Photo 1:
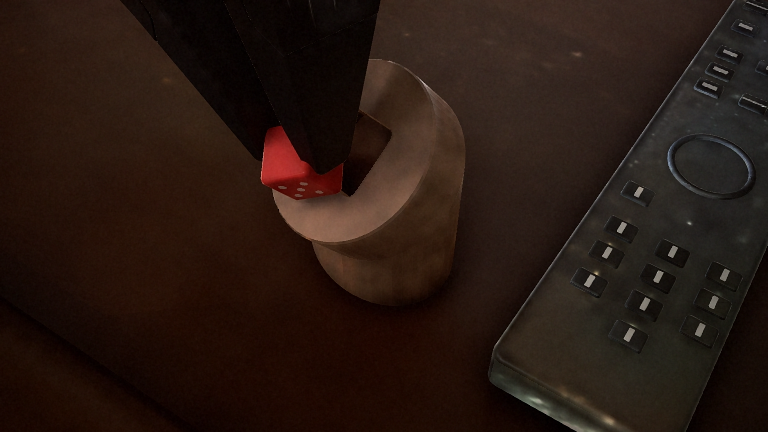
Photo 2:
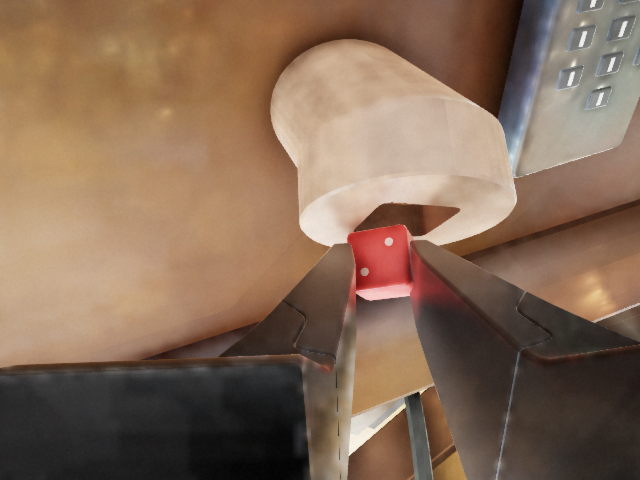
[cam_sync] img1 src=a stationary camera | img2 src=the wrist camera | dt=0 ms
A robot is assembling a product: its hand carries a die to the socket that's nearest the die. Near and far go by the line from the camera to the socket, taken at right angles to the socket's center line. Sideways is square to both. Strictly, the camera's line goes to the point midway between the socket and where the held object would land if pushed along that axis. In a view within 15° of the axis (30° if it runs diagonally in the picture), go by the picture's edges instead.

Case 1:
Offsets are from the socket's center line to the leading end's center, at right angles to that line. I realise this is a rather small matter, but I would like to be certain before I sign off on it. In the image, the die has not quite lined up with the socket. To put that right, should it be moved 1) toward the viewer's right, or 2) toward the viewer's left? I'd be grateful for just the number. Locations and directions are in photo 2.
1

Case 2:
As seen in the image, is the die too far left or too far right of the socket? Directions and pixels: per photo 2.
Too far left

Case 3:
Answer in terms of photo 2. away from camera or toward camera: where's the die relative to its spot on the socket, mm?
away from camera, 6 mm

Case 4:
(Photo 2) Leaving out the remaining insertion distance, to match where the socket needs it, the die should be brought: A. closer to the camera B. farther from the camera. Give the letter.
A

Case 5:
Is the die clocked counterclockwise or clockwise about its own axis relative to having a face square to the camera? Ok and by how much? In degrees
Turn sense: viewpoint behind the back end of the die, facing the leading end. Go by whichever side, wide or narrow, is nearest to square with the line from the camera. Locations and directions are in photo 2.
Counterclockwise, 12 degrees

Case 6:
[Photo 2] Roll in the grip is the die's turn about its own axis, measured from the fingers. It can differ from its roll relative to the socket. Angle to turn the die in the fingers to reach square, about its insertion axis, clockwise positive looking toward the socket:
+19°

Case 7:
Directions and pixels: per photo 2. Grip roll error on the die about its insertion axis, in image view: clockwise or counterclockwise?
counterclockwise

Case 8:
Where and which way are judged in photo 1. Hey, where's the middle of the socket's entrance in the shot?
(347, 148)

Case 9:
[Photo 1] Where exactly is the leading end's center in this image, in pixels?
(321, 171)

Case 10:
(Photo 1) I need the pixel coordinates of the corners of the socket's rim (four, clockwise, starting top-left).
(344, 99), (395, 131), (349, 200), (301, 163)

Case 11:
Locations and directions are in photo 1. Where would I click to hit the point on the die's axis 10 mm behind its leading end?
(295, 156)

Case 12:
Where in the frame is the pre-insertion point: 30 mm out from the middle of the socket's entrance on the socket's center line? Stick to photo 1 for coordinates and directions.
(266, 96)

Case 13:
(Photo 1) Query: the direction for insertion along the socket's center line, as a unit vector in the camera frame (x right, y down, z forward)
[0.52, 0.29, 0.80]

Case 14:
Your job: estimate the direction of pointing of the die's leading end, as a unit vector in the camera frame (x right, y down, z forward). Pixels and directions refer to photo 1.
[0.52, 0.28, 0.81]

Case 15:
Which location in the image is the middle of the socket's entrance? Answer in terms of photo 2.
(404, 221)

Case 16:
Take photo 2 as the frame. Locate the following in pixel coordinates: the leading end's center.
(381, 235)

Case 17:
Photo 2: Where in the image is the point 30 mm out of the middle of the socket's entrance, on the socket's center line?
(420, 359)

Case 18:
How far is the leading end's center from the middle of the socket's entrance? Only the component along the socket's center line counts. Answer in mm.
1 mm

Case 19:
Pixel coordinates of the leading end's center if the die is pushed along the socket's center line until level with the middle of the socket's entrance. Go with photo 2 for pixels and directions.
(381, 232)

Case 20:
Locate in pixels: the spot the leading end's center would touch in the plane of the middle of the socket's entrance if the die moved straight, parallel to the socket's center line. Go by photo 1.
(323, 172)
